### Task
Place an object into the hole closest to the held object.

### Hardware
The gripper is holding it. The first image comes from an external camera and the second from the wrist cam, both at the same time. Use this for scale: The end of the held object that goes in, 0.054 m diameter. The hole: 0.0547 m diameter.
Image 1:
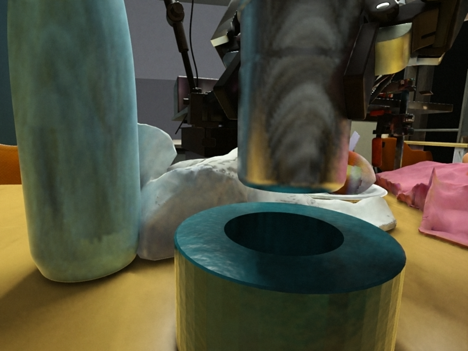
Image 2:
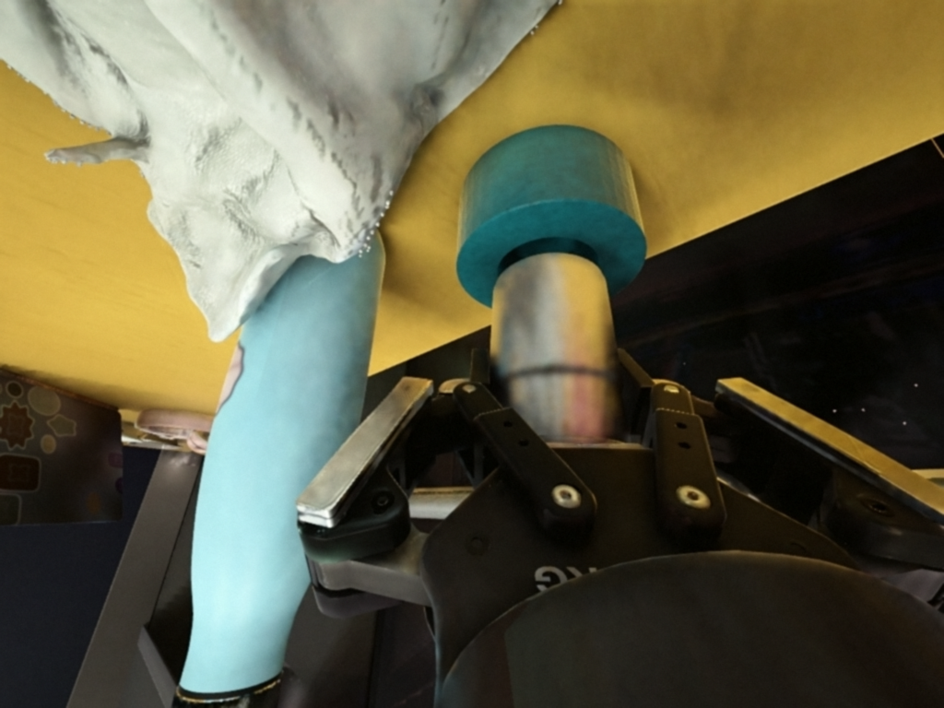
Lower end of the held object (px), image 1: (288, 186)
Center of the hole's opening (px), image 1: (281, 229)
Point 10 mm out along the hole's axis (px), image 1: (282, 208)
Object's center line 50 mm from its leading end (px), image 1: (294, 85)
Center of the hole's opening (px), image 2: (547, 272)
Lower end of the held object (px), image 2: (547, 285)
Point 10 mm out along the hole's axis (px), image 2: (548, 287)
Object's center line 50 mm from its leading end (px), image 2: (552, 379)
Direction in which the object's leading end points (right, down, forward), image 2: [0.05, -0.89, 0.45]
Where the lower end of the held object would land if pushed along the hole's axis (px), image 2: (545, 255)
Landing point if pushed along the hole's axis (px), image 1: (287, 220)
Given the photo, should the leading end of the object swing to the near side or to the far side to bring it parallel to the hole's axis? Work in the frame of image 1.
Far side
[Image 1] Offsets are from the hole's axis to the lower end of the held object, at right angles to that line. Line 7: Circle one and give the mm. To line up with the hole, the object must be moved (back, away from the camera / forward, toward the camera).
Forward, toward the camera, 14 mm
